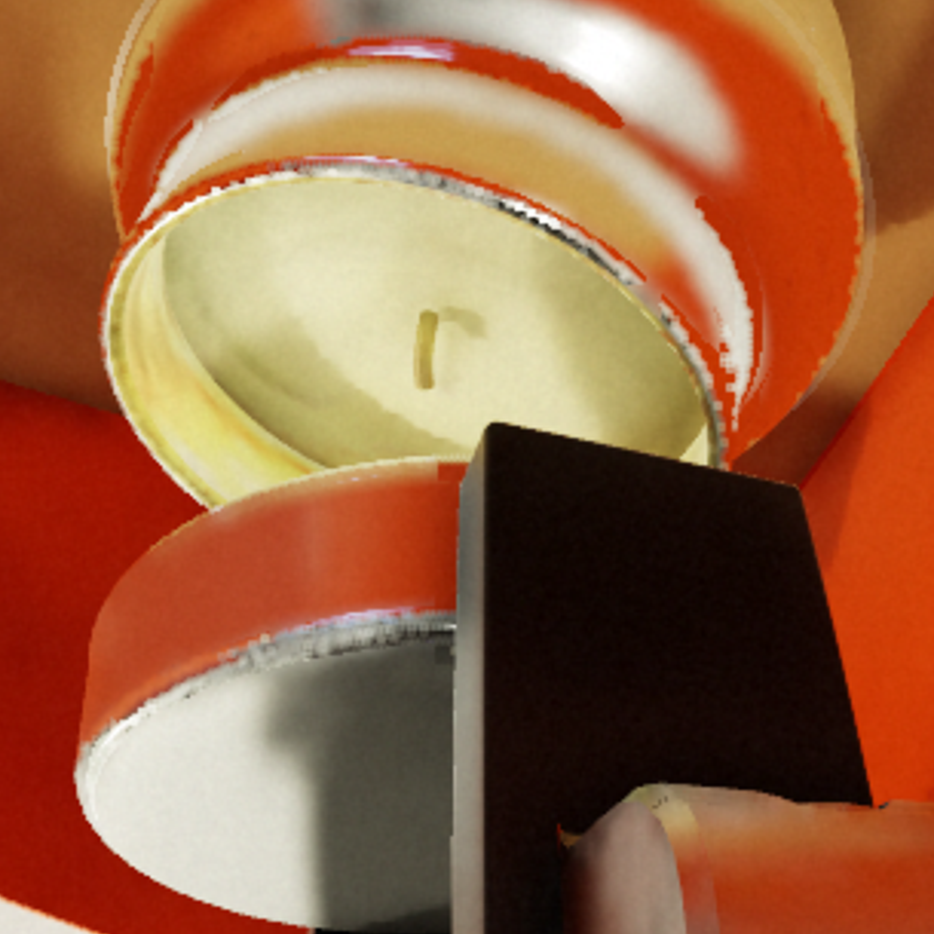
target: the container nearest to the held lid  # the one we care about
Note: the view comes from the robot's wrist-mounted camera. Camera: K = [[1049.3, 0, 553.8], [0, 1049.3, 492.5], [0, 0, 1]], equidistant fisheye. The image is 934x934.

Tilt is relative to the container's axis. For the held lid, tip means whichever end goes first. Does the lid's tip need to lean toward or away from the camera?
It needs to lean toward the camera.

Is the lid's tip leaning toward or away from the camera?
It's leaning away from the camera.

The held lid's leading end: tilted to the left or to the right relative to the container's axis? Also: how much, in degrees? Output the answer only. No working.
15 degrees left

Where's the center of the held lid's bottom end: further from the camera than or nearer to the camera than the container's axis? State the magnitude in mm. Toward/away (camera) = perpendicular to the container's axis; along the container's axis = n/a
11.7 mm further

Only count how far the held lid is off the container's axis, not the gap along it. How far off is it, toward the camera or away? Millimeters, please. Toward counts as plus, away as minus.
-11.7 mm

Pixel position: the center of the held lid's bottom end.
[450, 691]

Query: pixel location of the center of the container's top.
[397, 436]

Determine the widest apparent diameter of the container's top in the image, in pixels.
659

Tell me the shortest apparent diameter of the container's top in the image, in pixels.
419

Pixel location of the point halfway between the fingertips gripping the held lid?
[479, 682]

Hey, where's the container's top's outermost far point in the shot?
[365, 594]

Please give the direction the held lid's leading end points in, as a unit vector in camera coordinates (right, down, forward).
[-0.11, -0.76, 0.64]

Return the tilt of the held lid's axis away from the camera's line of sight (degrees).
61

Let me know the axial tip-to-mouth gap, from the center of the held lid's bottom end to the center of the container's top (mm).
16.8

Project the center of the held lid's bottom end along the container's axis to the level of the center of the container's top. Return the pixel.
[488, 538]
